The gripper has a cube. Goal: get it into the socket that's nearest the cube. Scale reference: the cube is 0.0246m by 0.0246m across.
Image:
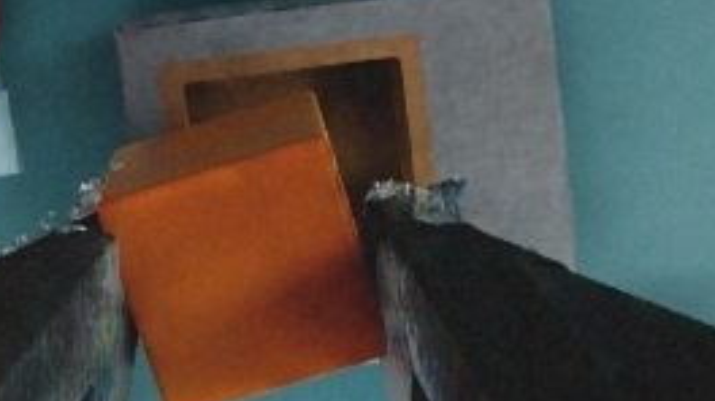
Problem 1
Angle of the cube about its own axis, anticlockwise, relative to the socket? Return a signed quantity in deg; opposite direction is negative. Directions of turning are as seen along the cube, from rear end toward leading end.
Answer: 10

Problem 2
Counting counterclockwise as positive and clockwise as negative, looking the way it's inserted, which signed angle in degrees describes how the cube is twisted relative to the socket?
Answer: 10°

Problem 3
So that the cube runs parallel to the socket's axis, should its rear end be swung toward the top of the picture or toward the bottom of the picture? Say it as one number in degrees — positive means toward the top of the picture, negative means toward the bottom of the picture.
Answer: 5

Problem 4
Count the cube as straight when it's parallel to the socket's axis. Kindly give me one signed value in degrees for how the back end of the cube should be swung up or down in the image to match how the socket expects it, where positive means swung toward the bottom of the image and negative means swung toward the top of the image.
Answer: -5°

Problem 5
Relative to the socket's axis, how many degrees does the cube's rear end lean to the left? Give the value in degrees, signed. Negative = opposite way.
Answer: 1

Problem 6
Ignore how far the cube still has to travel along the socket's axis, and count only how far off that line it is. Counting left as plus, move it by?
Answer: -8 mm

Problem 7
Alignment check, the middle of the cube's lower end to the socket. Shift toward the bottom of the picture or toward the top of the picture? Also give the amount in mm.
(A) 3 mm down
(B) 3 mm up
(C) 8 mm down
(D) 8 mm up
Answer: B

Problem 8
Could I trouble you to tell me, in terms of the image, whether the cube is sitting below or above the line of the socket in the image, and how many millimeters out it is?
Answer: Below, 3 mm

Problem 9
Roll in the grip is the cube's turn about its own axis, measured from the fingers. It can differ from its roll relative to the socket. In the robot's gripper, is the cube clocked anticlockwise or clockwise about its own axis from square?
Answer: anticlockwise

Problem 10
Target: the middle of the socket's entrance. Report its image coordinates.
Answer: [303, 179]

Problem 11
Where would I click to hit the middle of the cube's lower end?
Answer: [243, 214]

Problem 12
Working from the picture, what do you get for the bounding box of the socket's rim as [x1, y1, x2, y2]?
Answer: [179, 55, 426, 301]

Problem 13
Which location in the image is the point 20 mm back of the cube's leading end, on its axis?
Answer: [245, 266]

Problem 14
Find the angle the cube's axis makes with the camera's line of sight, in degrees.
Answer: 16°

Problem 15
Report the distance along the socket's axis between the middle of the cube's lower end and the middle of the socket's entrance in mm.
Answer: Unclear when looking along the axis: roughly 0 to 19 mm. A look from the side would settle it.

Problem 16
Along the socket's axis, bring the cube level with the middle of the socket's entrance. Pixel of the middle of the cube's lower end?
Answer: [242, 202]
